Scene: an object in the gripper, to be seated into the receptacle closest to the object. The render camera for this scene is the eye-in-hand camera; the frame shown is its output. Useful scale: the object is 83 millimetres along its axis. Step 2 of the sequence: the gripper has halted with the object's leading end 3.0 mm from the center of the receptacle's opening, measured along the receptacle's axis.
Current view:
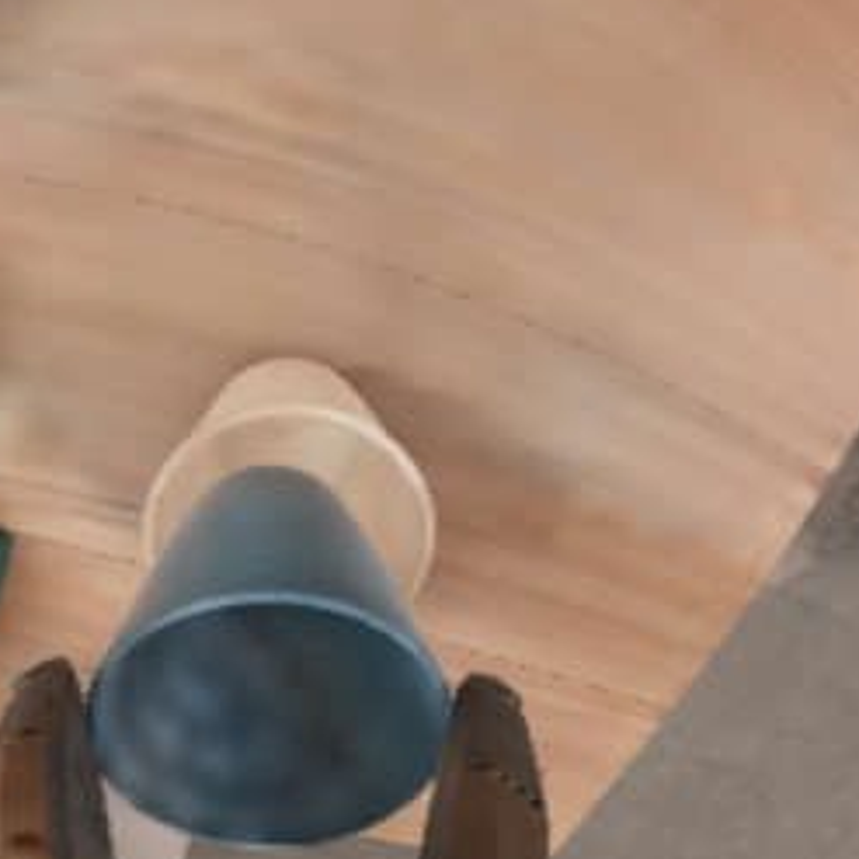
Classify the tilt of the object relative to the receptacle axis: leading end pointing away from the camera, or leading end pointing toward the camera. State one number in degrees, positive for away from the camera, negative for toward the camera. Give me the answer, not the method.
-3
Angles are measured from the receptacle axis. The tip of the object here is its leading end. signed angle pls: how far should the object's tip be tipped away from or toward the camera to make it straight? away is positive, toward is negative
+3°
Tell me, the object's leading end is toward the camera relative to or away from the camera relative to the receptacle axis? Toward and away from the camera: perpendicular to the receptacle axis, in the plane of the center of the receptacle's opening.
toward
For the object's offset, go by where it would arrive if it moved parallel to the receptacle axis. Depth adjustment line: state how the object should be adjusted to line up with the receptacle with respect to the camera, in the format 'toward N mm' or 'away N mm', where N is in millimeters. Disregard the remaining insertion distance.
away 5.3 mm
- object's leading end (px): (270, 534)
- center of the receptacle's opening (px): (288, 544)
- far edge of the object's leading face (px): (270, 598)
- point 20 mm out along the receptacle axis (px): (289, 580)
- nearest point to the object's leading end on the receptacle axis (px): (288, 549)
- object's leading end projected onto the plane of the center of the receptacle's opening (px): (270, 529)
